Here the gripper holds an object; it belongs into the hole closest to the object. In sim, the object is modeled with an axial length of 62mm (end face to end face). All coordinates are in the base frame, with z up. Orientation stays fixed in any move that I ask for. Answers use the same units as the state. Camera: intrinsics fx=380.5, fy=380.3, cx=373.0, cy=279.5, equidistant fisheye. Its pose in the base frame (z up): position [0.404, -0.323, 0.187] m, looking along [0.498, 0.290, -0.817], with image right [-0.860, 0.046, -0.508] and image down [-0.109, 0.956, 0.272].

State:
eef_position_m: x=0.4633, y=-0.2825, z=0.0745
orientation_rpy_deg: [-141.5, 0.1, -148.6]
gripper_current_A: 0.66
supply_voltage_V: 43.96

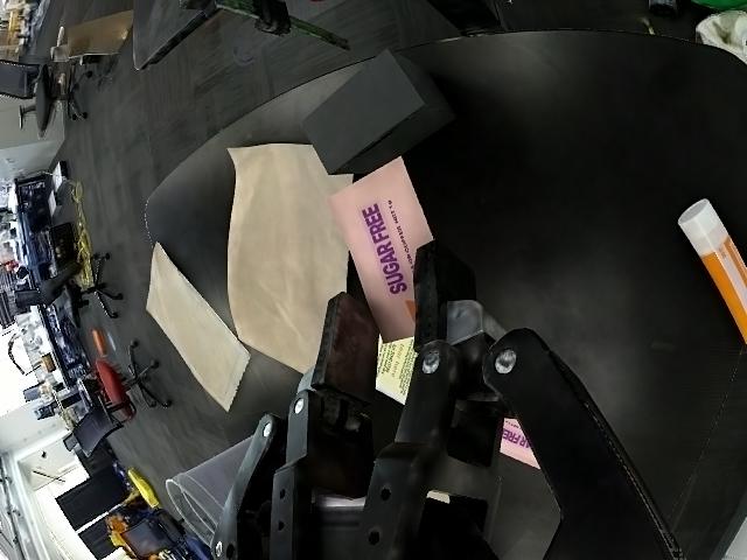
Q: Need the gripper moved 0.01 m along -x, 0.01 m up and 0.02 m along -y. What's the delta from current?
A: x=-0.0100, y=-0.0200, z=0.0100
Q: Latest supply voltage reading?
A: 43.96 V
